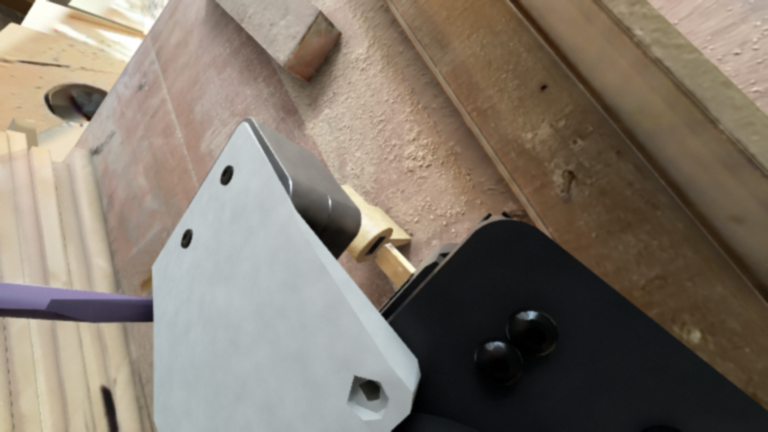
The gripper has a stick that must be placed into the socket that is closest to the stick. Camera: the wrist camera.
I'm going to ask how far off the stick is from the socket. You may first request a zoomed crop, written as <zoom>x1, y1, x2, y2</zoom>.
<zoom>320, 200, 420, 300</zoom>
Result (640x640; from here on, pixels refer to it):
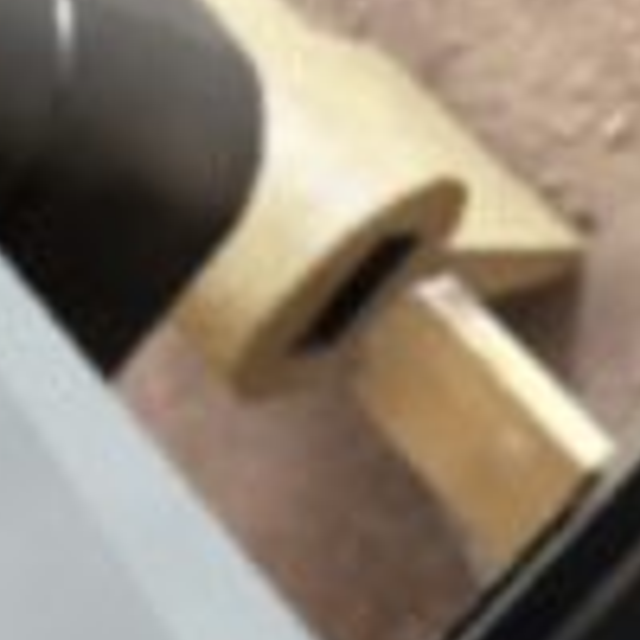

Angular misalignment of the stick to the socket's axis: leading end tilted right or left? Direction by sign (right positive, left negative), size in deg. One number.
0

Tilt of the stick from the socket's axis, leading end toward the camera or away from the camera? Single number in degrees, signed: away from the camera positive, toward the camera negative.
0

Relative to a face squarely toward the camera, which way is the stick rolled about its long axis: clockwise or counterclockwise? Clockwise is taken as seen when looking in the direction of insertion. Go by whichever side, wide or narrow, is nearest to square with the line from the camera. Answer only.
Counterclockwise

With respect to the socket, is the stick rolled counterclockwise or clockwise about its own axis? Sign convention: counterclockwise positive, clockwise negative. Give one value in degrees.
+6

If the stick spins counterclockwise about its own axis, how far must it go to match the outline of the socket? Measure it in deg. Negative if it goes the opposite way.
-6
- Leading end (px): [388, 323]
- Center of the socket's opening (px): [355, 293]
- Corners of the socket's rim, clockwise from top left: [383, 235], [426, 233], [330, 347], [282, 356]
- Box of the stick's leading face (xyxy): [328, 268, 446, 379]
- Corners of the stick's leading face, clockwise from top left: [408, 278], [446, 268], [369, 365], [328, 379]
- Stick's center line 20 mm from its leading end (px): [547, 489]
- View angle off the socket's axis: 74°

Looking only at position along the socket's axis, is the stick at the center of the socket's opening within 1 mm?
No
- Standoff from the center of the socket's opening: 4.6 mm
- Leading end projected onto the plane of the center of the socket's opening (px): [353, 287]
